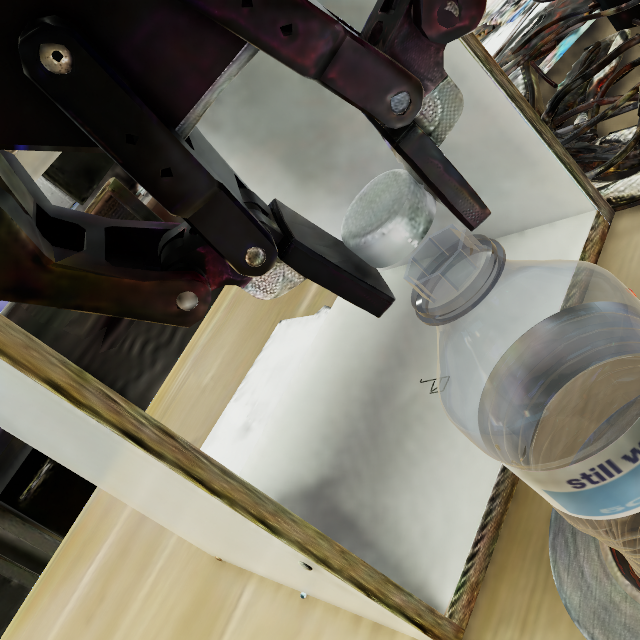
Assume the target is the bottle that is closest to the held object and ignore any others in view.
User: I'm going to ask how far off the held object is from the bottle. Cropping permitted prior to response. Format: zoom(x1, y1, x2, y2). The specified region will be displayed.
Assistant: zoom(350, 160, 510, 320)
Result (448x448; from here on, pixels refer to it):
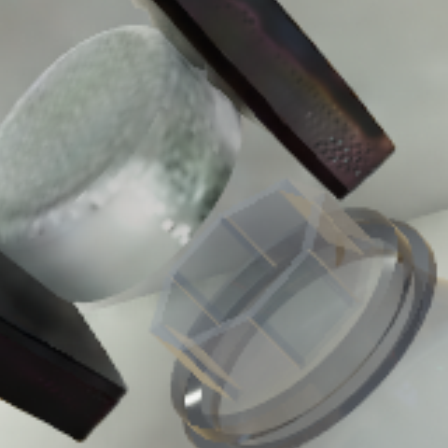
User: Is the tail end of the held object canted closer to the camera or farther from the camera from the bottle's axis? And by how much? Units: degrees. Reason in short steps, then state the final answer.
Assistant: If it were straight, the held object would be seen about 68° from end-on
It's seen about 61° from end-on
Its tail end leans 68 - 61 = 7° closer to the camera, so its leading end points farther from the camera
Final answer: 7° closer
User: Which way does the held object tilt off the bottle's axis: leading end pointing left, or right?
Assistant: right
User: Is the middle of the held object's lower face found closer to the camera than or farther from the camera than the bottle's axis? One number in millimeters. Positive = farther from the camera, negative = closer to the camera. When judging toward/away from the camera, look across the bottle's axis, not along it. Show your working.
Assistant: Leading end at [138, 193], bottle at [236, 262]
Gap along the axis ≈ 8.3 mm
Pushed straight on, it lands at [192, 247]
Its miss has a component of 40.7 px farther from the camera
Scale that way ≈ 4.41 px/mm
Offset = 40.7 / 4.41 = 9.2 mm
Final answer: 9.2
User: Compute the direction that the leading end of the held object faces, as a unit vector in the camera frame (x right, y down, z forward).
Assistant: [0.72, 0.50, 0.48]
